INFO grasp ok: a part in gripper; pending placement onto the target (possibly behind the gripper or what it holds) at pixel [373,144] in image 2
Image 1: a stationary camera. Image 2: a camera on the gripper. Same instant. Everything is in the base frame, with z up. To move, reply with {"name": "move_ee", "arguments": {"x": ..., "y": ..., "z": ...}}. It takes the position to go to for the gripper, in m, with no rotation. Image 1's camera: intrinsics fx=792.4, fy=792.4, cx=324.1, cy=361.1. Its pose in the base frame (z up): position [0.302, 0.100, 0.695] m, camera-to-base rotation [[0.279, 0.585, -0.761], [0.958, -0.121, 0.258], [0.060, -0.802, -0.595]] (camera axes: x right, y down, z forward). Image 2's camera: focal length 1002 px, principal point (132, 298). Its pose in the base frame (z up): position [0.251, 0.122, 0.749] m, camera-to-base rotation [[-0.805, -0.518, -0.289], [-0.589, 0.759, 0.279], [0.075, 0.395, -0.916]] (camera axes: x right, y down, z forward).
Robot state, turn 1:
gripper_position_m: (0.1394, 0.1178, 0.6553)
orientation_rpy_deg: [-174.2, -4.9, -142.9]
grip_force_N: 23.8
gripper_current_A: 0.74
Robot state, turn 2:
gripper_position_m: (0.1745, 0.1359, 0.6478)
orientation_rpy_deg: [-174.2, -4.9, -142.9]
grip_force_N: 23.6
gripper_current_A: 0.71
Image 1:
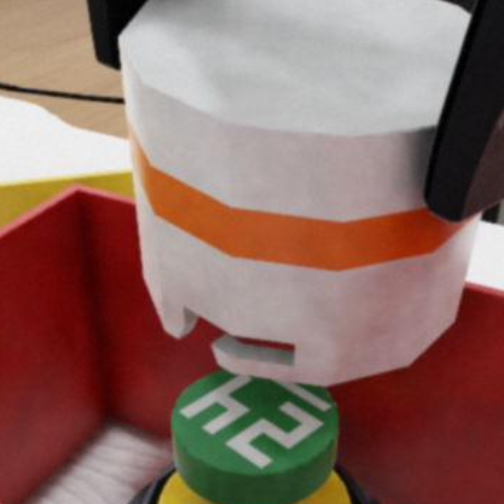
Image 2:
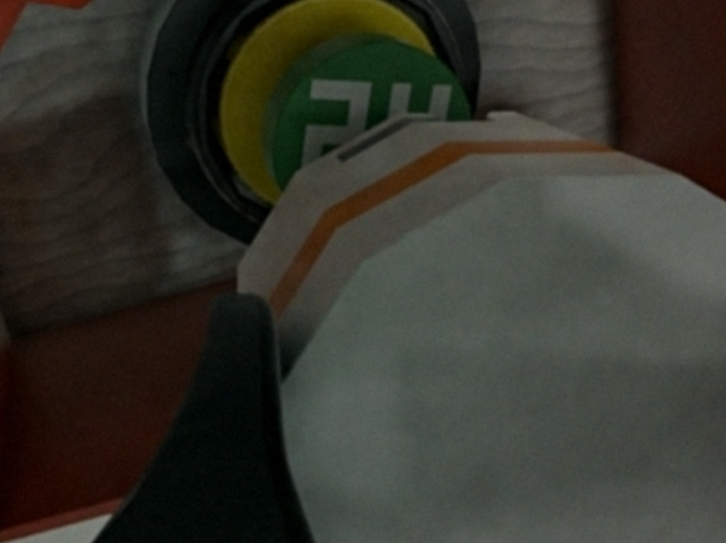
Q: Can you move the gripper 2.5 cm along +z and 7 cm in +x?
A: {"name": "move_ee", "arguments": {"x": 0.2445, "y": 0.1359, "z": 0.6728}}
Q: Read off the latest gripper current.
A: 0.71 A
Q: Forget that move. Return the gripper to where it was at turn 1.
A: {"name": "move_ee", "arguments": {"x": 0.1394, "y": 0.1178, "z": 0.6553}}
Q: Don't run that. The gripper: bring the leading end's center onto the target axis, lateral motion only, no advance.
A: {"name": "move_ee", "arguments": {"x": 0.1927, "y": 0.1221, "z": 0.6478}}
